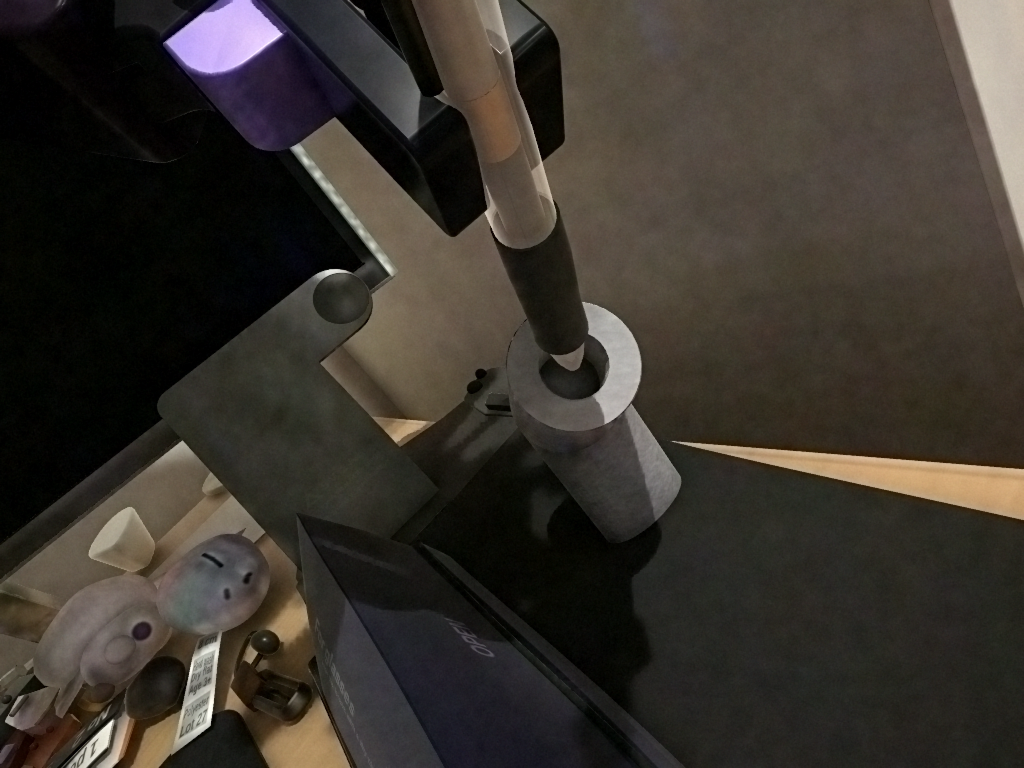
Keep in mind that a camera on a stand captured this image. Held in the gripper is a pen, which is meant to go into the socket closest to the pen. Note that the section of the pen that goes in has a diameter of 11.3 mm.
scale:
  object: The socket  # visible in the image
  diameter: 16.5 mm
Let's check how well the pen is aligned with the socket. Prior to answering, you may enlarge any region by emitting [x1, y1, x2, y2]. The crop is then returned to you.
[510, 290, 660, 440]
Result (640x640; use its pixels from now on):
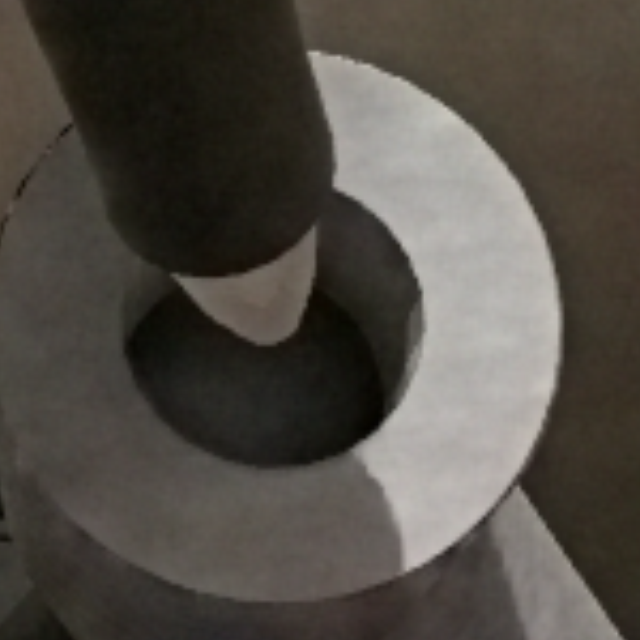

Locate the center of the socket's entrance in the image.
[272, 319]

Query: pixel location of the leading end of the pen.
[267, 313]

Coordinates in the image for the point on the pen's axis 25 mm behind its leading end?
[190, 102]

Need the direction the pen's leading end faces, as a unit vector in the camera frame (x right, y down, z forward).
[0.23, 0.35, 0.91]

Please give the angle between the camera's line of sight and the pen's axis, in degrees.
24.1 degrees

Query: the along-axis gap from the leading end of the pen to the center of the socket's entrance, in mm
2.3 mm

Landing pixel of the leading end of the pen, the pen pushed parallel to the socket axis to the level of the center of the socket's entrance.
[264, 324]

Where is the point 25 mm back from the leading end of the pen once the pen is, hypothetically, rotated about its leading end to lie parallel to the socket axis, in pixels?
[309, 170]

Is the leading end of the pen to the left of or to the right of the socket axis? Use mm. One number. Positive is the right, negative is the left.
-0.3

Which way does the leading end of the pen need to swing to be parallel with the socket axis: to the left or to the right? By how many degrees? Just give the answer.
left, 14.0 degrees

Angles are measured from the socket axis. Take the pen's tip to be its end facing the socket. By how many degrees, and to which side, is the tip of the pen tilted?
14.0° to the right

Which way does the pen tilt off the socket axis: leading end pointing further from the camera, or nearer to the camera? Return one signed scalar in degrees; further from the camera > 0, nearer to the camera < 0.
-4.4

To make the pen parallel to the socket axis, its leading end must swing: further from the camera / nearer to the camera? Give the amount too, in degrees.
further, 4.4 degrees
